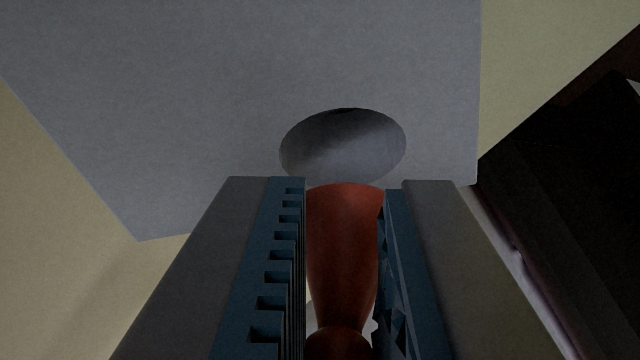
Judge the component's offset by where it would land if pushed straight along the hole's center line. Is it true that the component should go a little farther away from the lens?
No

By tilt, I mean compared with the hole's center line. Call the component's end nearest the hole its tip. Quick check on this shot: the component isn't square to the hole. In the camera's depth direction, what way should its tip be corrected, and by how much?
Away from the camera, 2°

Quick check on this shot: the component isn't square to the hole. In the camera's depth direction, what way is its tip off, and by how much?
Toward the camera, 2°

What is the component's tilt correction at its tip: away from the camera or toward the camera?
The tip needs 2° away from the camera.

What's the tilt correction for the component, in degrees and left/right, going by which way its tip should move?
11° left

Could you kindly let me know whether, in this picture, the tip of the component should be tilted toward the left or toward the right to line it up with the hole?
The tip should be tilted toward the left.

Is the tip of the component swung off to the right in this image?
Yes.
